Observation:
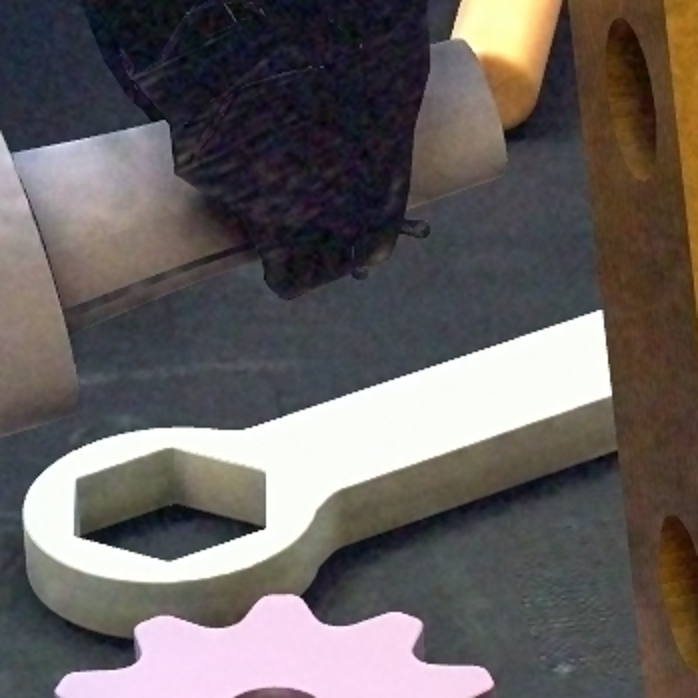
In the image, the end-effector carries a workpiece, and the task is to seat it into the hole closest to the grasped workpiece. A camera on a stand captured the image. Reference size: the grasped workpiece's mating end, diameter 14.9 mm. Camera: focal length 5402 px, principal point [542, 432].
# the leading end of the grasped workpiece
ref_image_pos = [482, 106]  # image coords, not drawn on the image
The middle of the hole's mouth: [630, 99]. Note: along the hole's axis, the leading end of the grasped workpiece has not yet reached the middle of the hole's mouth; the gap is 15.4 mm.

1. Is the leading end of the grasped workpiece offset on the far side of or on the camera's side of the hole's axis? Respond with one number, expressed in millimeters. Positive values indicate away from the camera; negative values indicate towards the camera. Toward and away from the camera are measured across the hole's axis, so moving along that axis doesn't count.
-2.8

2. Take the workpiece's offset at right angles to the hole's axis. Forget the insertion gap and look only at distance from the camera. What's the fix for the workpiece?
Move it away from the camera.

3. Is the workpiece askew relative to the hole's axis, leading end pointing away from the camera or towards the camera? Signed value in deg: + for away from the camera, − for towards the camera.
-3

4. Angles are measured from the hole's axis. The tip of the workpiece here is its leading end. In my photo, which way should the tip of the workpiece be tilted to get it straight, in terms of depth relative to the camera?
Away from the camera

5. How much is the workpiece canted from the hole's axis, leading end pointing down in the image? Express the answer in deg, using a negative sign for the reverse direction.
-8

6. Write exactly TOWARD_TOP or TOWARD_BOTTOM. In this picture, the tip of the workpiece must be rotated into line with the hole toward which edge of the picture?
TOWARD_BOTTOM
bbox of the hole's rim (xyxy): [605, 17, 656, 180]
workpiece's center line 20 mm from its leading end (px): [284, 168]
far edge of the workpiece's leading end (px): [468, 108]
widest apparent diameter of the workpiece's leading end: 146 px
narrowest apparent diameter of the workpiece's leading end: 28 px
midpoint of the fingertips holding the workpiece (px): [293, 256]
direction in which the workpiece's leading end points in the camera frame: [0.93, -0.30, 0.19]
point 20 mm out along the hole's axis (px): [431, 130]
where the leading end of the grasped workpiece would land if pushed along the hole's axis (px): [636, 82]
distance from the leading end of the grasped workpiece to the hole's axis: 3.2 mm
